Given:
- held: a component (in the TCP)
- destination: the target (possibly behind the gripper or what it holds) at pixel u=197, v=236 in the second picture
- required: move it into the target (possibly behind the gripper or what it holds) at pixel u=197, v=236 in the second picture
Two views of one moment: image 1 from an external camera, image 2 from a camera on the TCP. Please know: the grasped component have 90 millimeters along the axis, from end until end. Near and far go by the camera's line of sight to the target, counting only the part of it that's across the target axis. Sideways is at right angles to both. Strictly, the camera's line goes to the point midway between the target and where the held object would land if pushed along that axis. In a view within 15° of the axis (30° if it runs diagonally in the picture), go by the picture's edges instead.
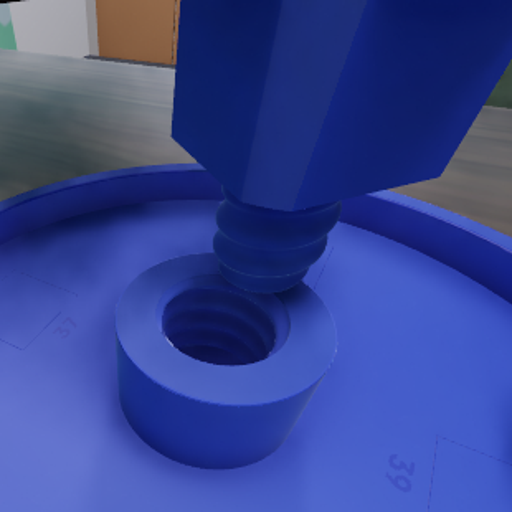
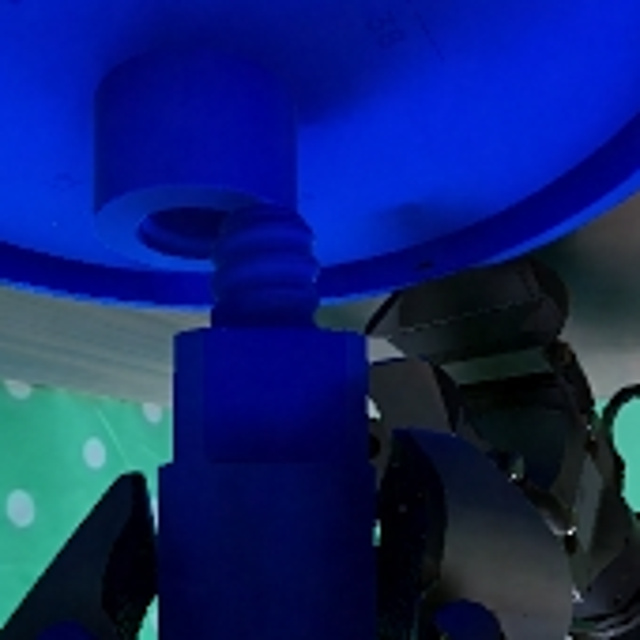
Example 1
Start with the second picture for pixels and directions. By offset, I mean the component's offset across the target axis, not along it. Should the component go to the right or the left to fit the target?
It should go to the left.

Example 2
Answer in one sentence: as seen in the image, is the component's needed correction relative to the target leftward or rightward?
Its needed correction is leftward.

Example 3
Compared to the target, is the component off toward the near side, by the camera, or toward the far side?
Toward the near side, 8.9 mm.
